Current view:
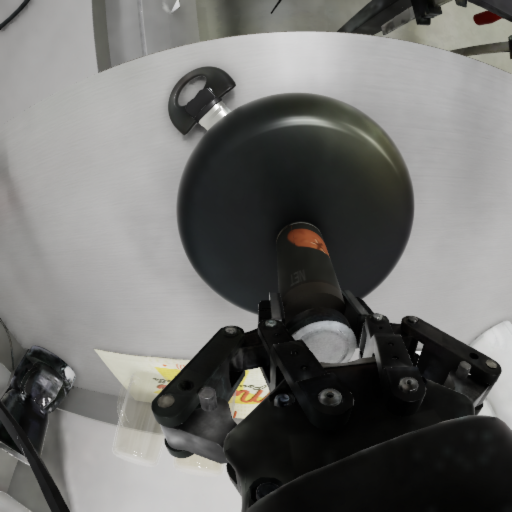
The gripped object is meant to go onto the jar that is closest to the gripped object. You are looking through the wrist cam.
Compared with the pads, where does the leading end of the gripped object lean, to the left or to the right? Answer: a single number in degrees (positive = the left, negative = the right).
1

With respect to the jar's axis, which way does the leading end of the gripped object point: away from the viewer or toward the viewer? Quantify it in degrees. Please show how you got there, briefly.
If it were straight, the gripped object would be seen about 52° from end-on
It's seen about 42° from end-on
Its tail end leans 52 - 42 = 10° toward the viewer, so its leading end points away from the viewer
Final answer: Away, 10 degrees

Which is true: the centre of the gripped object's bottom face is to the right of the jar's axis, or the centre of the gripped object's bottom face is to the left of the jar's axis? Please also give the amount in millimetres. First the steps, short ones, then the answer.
Leading end at (315, 337), jar at (313, 318)
Gap along the axis ≈ 11.6 mm
Pushed straight on, it lands at (313, 322)
Its miss has a component of 1.3 px to the left
Scale that way ≈ 1.68 px/mm
Offset = 1.3 / 1.68 = 0.8 mm
Final answer: Left, 0.8 mm

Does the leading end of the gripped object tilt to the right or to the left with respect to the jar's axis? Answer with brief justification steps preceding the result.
Leading end at (315, 337)
10 mm back along its center line: (319, 348)
If it were straight, that would be at (318, 351)
The difference has a component of 1.7 px to the right
At about 1.85 px/mm, that's 1.7 / 1.85 = 0.9 mm
Its tail end leans asin(0.9 / 10) = 5° that way, so its leading end points to the left
Final answer: Left

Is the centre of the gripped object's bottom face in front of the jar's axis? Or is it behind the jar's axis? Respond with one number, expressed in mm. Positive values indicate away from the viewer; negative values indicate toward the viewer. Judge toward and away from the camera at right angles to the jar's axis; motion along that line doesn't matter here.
3.4

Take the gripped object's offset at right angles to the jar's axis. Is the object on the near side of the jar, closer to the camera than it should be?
No
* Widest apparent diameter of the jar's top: 68 px
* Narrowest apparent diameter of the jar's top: 46 px
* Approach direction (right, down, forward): [0.03, -0.55, 0.84]
